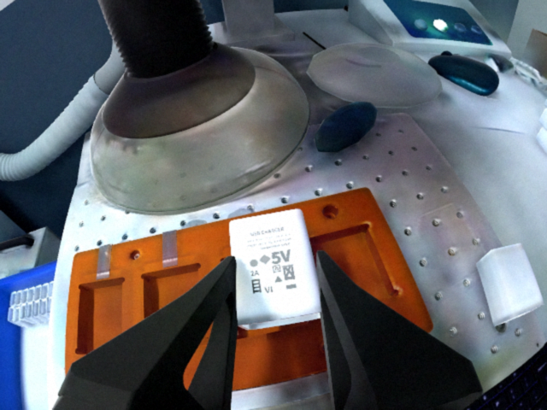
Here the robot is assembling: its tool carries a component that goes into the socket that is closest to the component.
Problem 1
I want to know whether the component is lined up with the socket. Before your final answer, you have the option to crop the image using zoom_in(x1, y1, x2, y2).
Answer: zoom_in(190, 210, 390, 410)
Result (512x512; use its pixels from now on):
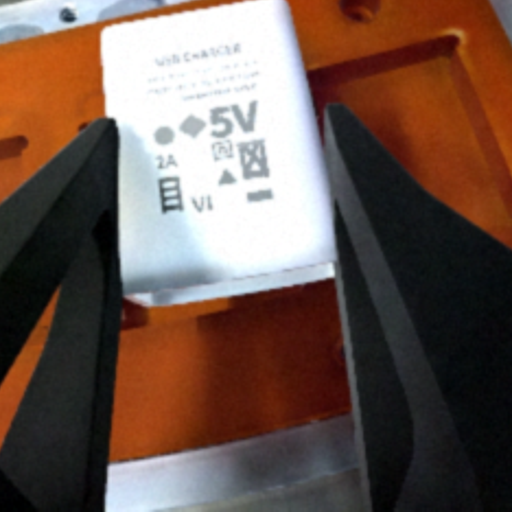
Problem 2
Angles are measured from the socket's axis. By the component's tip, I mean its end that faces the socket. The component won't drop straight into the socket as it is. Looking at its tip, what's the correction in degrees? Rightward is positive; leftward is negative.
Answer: -2°
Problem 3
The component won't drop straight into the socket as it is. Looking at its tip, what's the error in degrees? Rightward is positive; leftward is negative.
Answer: +2°
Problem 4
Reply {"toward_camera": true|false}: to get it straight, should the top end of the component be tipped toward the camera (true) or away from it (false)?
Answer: {"toward_camera": false}
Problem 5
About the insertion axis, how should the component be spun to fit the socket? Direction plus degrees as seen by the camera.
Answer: CCW 4°
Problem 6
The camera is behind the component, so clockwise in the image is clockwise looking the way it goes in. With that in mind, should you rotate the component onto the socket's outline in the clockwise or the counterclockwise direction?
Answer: Rotate it in the counterclockwise direction.
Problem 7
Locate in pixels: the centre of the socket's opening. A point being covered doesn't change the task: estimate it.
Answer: [182, 203]
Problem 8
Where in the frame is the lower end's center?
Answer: [223, 172]
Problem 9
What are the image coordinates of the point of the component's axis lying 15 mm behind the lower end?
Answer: [215, 149]
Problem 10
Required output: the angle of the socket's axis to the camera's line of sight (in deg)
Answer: 20
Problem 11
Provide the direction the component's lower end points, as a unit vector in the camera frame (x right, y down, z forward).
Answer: [0.09, 0.49, 0.86]
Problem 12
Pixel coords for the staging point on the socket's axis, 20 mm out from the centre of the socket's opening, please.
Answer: [169, 168]
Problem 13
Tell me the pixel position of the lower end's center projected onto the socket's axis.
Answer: [173, 178]
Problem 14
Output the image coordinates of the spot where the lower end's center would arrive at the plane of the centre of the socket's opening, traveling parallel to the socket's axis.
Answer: [227, 198]
